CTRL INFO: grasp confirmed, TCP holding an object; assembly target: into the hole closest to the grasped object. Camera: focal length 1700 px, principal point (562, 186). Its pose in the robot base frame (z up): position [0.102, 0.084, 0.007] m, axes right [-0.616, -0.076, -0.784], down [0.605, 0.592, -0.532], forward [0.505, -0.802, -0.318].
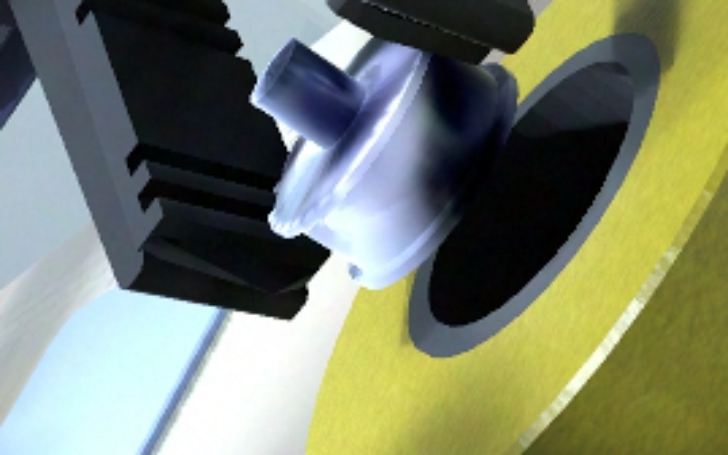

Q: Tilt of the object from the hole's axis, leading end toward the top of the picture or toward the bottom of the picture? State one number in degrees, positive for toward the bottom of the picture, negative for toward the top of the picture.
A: -1
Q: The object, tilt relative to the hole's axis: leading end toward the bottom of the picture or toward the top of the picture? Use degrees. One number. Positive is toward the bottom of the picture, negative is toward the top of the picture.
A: -1
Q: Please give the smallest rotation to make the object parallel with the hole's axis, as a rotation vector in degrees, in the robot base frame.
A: [1, 0, 0]
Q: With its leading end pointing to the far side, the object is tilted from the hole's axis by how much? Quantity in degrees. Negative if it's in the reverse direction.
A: 1
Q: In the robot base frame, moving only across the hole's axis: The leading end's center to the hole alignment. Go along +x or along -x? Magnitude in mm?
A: -x, 2.6 mm
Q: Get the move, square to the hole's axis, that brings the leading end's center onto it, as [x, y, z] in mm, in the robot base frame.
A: [-2.6, -1.8, 0.0]
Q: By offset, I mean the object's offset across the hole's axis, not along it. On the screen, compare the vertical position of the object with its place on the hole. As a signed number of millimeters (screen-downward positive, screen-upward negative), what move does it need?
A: -3.2 mm
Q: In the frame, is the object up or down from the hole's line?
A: It's down from the line in the frame.
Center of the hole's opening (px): (525, 191)
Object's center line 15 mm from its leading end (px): (279, 77)
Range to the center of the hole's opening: 14.0 cm
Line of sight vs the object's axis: 74 degrees
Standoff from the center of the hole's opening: 7.1 mm
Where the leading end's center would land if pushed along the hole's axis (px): (504, 223)
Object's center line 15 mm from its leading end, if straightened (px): (279, 75)
